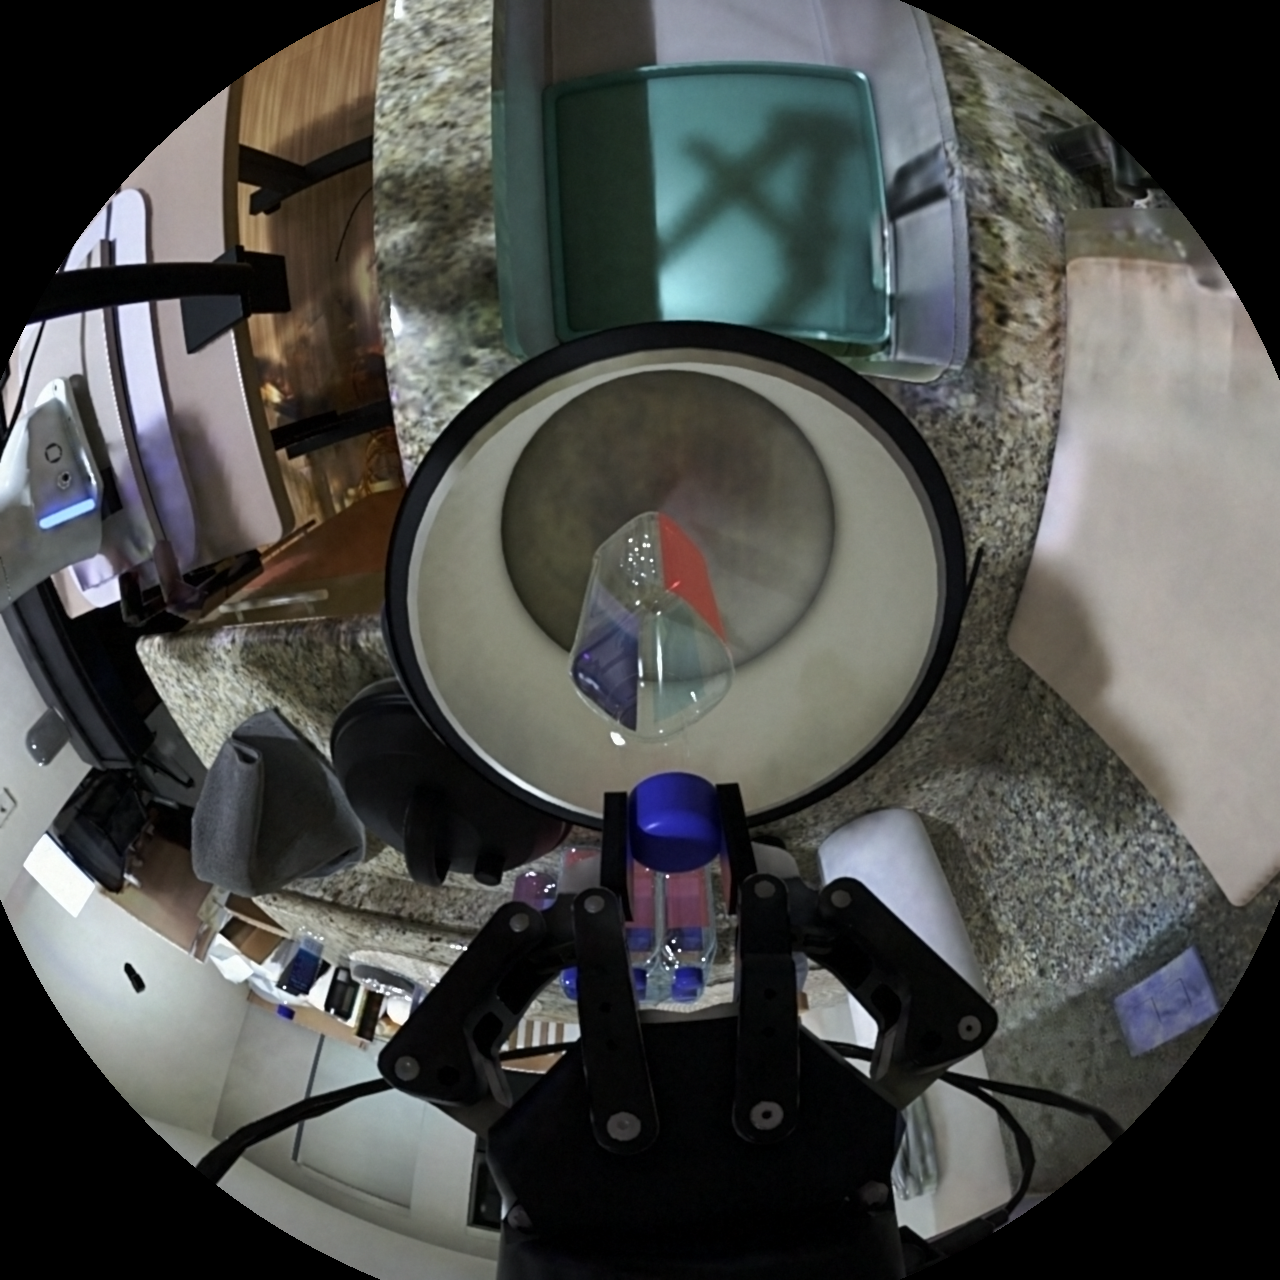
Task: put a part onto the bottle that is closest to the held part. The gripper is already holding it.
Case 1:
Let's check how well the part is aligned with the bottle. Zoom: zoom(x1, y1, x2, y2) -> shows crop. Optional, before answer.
zoom(550, 690, 780, 920)
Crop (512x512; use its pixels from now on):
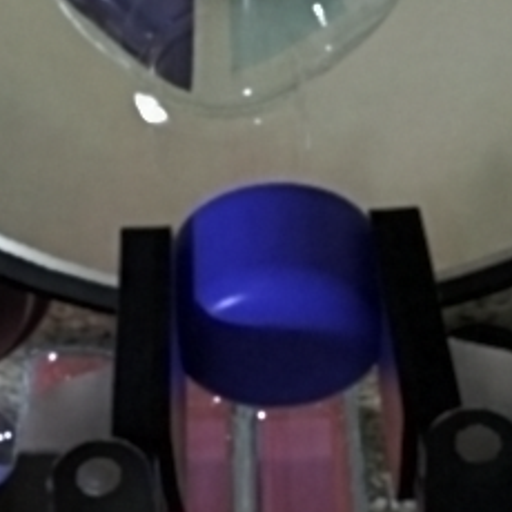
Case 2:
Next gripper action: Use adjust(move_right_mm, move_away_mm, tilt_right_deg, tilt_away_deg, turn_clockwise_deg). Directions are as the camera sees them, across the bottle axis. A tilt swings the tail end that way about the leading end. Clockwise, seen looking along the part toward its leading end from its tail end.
adjust(-6.3, -7.5, 0, 6, 0)
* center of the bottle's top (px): (230, 144)
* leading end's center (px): (275, 255)
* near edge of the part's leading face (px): (274, 181)
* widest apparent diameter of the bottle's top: 163 px
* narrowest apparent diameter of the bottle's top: 111 px
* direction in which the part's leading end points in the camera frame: [0.02, -0.46, 0.89]
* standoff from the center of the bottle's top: 16.7 mm
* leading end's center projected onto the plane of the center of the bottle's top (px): (271, 174)
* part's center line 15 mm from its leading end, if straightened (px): (280, 337)
